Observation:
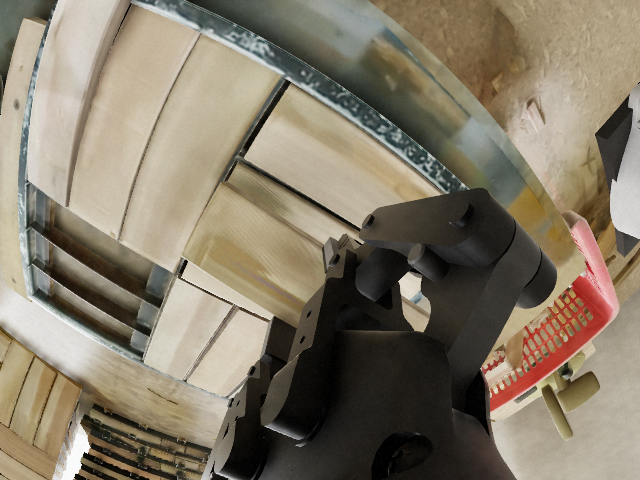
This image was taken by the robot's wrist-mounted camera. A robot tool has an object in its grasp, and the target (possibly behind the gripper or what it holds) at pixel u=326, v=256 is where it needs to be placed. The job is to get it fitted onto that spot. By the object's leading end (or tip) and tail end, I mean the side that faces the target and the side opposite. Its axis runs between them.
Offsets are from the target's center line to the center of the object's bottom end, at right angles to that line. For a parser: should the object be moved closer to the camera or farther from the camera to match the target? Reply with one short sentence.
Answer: It should be moved closer to the camera.
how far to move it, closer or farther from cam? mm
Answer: closer, 2.4 mm
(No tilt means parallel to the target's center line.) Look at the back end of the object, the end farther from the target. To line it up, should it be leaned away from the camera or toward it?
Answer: Away
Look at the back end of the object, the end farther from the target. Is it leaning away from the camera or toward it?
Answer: Toward it
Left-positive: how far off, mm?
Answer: 3.7 mm
